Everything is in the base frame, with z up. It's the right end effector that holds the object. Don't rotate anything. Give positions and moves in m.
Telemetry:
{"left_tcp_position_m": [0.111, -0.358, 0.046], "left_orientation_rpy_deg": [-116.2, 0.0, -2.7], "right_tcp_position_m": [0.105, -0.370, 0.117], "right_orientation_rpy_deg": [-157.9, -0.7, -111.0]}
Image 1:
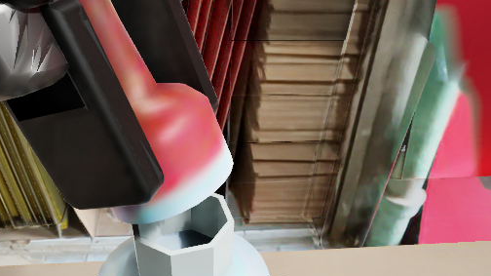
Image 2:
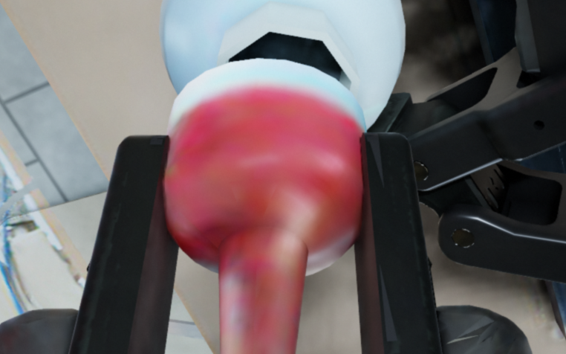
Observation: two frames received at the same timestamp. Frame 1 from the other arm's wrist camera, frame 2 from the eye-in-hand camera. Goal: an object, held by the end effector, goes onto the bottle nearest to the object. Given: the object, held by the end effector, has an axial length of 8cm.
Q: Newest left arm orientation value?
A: [-116.2, 0.0, -2.7]
